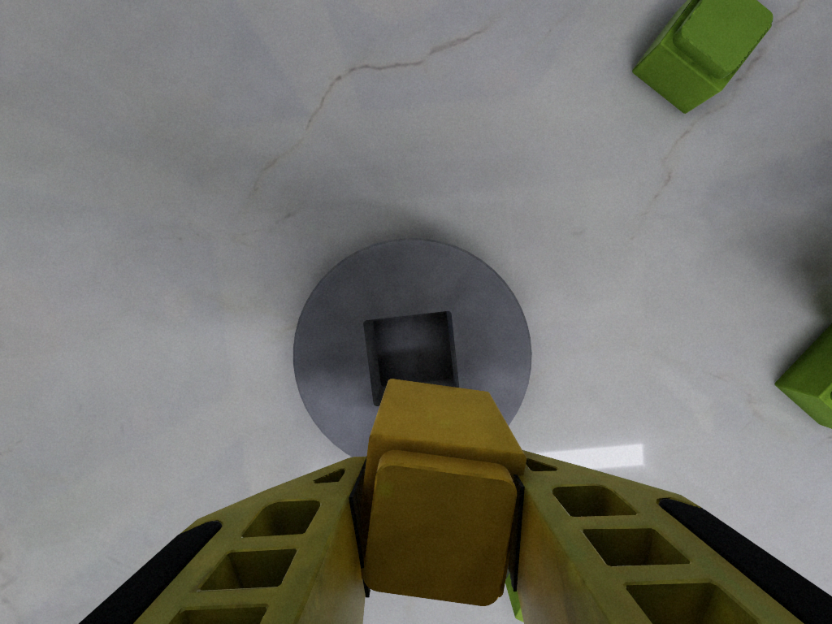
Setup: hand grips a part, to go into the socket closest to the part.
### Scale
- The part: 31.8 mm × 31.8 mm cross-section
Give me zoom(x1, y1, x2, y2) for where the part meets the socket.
zoom(260, 200, 600, 540)
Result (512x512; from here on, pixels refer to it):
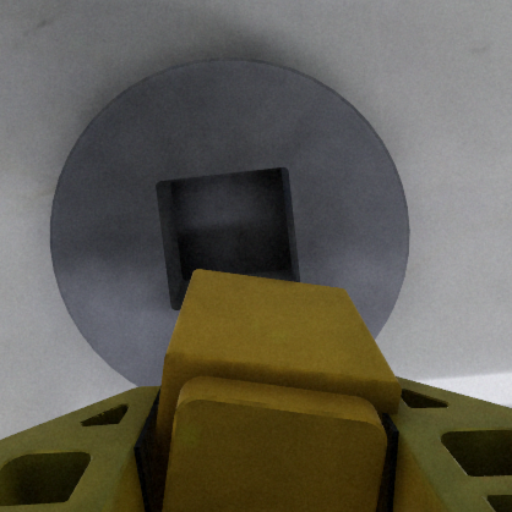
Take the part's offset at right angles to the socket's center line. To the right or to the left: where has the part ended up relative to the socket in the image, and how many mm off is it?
To the right, 7 mm
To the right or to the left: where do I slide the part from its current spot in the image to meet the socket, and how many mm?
To the left, 7 mm
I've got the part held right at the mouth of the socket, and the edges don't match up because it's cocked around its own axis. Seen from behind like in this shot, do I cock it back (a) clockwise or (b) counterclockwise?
b
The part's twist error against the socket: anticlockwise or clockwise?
The twist error is clockwise.
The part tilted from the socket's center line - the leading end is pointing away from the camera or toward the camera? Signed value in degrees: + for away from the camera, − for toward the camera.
-1.2
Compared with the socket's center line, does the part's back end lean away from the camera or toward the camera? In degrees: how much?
Away, 1.2 deg
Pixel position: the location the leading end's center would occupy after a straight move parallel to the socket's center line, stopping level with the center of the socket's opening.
(256, 310)
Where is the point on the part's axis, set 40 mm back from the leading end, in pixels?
(268, 487)
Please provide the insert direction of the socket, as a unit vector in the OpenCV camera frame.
[0.01, -0.08, 1.00]
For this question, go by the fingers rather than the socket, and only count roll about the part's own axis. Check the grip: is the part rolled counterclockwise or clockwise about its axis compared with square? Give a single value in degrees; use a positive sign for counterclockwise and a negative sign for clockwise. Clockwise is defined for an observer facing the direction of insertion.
-10.2
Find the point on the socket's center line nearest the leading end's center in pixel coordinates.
(226, 265)
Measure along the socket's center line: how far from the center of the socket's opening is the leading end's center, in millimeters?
Unclear from nearly end-on: about 19 to 33 mm. A side view would help.
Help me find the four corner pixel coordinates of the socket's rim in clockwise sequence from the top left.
(155, 181), (288, 166), (302, 296), (171, 310)
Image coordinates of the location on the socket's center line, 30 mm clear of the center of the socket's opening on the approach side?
(225, 272)
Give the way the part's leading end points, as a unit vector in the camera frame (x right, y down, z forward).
[0.02, -0.10, 0.99]
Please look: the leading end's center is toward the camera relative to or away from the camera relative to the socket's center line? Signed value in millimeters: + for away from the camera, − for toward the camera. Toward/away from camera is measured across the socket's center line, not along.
+18
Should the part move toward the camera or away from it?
toward
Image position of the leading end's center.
(260, 351)
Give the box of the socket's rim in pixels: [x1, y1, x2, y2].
[155, 166, 302, 310]
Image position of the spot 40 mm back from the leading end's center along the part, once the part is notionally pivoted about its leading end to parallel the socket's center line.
(271, 481)
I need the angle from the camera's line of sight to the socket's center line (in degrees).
12.3 deg
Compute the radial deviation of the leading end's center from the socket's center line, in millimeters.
19 mm
